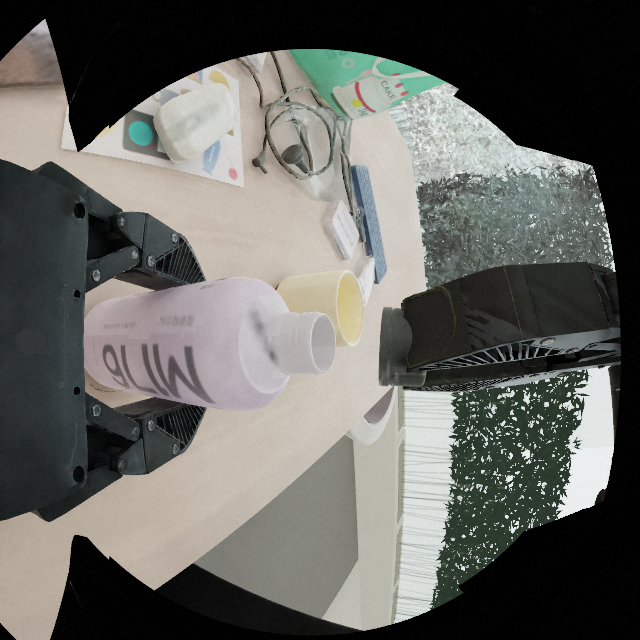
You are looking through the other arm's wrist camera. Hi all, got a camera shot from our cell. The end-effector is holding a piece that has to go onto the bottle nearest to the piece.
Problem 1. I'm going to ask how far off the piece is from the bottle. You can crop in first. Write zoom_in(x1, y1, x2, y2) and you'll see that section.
zoom_in(290, 270, 460, 440)
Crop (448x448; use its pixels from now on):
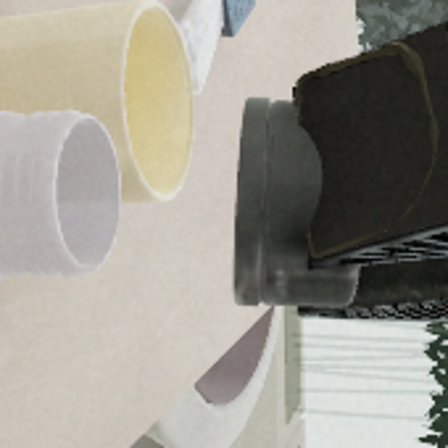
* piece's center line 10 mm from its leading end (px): (309, 204)
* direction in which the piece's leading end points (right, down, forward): [-0.97, -0.04, 0.24]
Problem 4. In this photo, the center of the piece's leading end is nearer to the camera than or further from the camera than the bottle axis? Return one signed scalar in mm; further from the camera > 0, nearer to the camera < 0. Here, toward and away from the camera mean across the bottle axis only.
6
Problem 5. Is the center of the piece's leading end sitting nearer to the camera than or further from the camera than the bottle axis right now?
further
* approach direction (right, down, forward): [-0.89, 0.04, 0.45]
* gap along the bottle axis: 22 mm
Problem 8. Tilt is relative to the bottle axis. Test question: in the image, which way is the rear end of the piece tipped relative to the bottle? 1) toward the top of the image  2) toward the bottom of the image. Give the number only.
2
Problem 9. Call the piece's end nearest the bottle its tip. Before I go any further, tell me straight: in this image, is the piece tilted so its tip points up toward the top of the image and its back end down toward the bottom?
Yes
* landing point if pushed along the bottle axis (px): (105, 202)
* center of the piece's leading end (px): (241, 201)
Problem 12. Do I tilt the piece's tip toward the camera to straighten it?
No.
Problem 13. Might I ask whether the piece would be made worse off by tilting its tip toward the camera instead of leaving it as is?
Yes
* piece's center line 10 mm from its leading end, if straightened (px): (307, 200)
